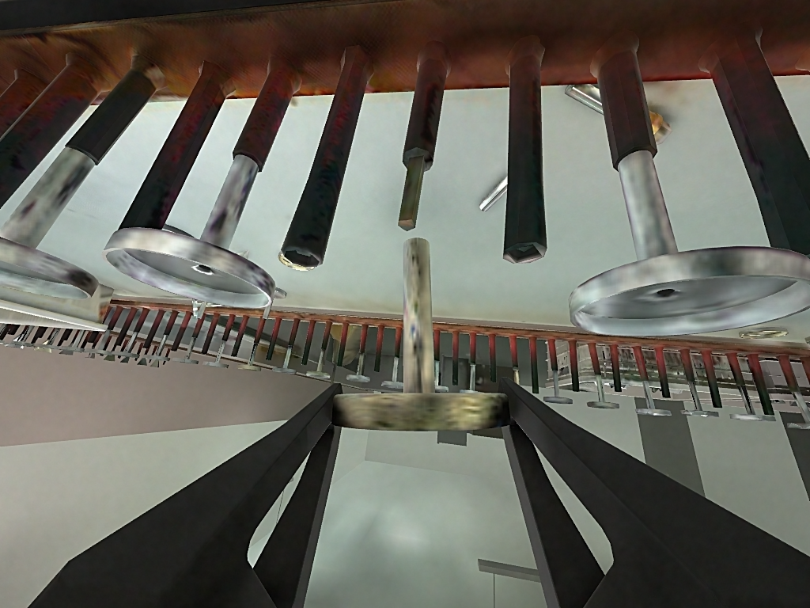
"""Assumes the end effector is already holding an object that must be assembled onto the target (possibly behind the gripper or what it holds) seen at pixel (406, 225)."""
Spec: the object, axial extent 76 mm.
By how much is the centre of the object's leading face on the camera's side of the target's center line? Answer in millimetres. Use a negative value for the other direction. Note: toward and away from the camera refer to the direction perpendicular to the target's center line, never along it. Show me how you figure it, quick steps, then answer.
Leading end at [416, 245], target at [406, 225]
Gap along the axis ≈ 6.7 mm
Pushed straight on, it lands at [417, 232]
Its miss has a component of 5.6 px farther from the camera
Scale that way ≈ 1.28 px/mm
Offset = 5.6 / 1.28 = 4.4 mm
So: -4.4

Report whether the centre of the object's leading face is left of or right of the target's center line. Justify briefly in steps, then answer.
Leading end at [416, 245], target at [406, 225]
Gap along the axis ≈ 6.7 mm
Pushed straight on, it lands at [417, 232]
Its miss has a component of 11.5 px right
Scale that way ≈ 2.12 px/mm
Offset = 11.5 / 2.12 = 5.4 mm
So: Right

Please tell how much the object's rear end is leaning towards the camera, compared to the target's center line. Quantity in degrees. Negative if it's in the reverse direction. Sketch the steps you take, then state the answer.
If it were straight, the object would be seen about 58° from end-on
It's seen about 59° from end-on
Its rear end leans 59 - 58 = 1° farther from the camera, so its leading end points closer to the camera
So: -1

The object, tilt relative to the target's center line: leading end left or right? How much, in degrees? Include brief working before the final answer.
Leading end at [416, 245]
50 mm back along its center line: [418, 351]
If it were straight, that would be at [404, 350]
The difference has a component of 13.6 px right
At about 2.45 px/mm, that's 13.6 / 2.45 = 5.6 mm
Its rear end leans asin(5.6 / 50) = 6° that way, so its leading end points left
So: 6° left
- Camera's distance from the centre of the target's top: 13.0 cm
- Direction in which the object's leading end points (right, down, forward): [0.00, -0.95, 0.33]
